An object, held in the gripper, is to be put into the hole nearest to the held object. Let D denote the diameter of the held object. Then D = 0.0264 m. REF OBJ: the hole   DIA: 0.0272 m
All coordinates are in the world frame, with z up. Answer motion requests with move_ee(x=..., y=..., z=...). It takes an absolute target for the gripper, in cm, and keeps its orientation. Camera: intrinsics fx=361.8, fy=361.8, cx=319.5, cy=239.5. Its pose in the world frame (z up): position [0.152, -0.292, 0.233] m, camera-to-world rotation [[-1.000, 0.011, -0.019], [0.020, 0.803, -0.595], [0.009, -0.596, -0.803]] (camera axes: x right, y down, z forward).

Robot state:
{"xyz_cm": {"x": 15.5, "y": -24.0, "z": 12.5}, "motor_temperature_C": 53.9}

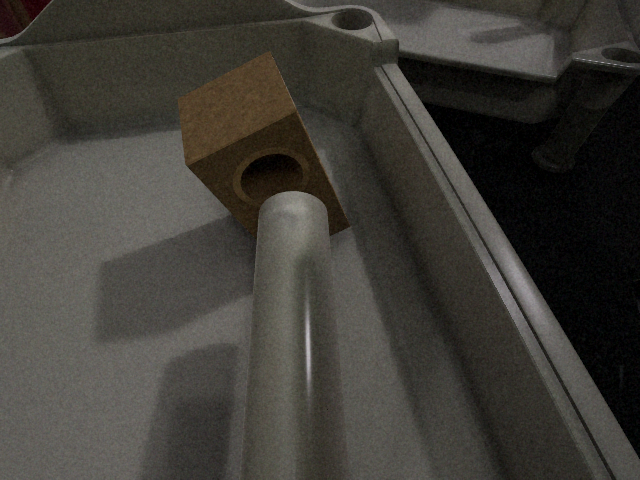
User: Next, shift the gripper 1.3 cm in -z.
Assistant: move_ee(x=15.5, y=-24.0, z=11.2)
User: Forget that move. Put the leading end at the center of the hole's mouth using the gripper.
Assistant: move_ee(x=16.5, y=-26.2, z=12.3)
